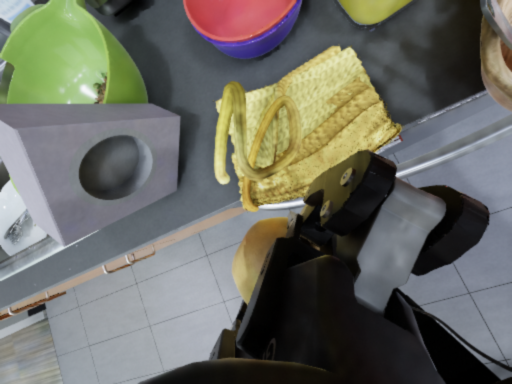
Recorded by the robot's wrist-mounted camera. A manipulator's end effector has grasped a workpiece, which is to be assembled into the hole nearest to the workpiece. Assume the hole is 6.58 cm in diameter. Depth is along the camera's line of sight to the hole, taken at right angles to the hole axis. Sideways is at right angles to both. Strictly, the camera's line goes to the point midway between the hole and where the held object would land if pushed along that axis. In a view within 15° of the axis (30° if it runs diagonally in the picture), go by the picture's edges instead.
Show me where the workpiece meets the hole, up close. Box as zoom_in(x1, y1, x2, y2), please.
zoom_in(10, 40, 300, 330)
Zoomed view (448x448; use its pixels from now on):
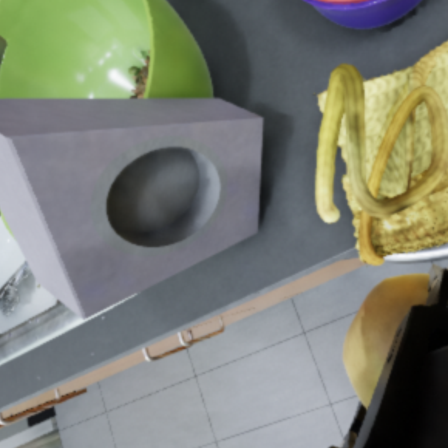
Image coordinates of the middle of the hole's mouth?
(172, 199)
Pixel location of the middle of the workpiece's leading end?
(356, 313)
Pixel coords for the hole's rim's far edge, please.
(207, 220)
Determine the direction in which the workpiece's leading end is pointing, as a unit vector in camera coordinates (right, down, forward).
[-0.89, -0.45, 0.09]
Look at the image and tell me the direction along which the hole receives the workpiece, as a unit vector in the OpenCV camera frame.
[-0.87, -0.43, 0.23]
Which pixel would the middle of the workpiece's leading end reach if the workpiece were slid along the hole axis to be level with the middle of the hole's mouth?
(163, 200)
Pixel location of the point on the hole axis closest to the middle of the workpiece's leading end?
(361, 308)
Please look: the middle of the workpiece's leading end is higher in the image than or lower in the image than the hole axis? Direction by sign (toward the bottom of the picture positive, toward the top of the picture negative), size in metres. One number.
0.0033
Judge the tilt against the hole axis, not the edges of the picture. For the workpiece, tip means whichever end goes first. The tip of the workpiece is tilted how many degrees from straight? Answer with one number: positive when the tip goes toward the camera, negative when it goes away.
+8°
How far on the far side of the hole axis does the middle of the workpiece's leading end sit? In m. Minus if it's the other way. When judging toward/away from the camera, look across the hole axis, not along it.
-0.0039
